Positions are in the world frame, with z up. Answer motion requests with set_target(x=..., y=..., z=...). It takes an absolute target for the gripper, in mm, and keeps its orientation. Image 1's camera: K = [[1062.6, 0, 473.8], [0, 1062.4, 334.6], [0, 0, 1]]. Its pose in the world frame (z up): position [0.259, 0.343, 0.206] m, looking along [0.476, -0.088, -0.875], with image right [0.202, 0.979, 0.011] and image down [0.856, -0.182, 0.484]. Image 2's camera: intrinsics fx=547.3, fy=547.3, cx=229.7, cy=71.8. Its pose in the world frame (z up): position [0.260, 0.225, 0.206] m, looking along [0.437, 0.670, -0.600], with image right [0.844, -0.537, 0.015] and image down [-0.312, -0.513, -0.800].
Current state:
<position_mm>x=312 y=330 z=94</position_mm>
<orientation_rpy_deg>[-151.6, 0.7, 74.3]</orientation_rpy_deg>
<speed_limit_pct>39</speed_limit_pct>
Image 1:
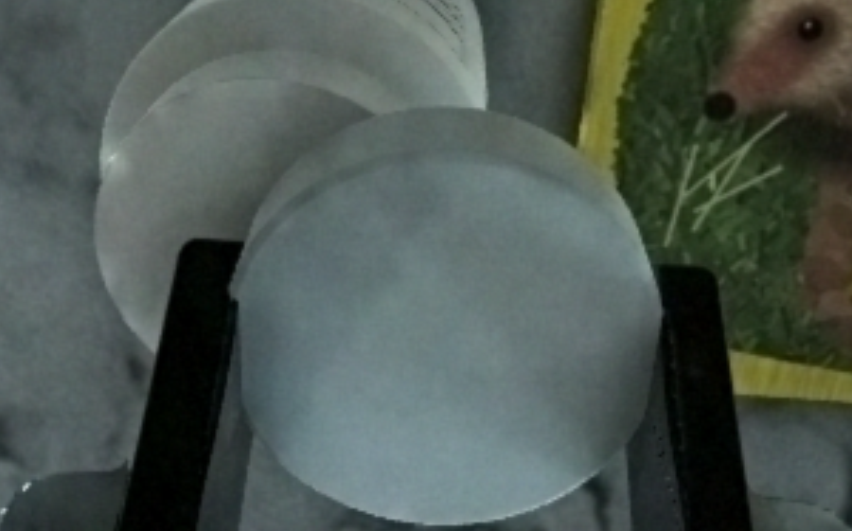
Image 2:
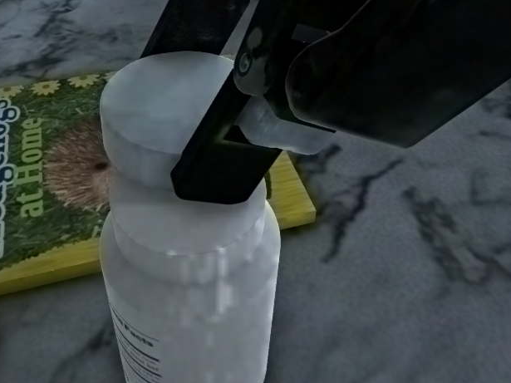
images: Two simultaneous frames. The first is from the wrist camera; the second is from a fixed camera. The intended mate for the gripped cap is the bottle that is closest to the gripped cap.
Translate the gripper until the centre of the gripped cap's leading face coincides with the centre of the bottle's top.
set_target(x=303, y=312, z=93)
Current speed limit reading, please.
39%
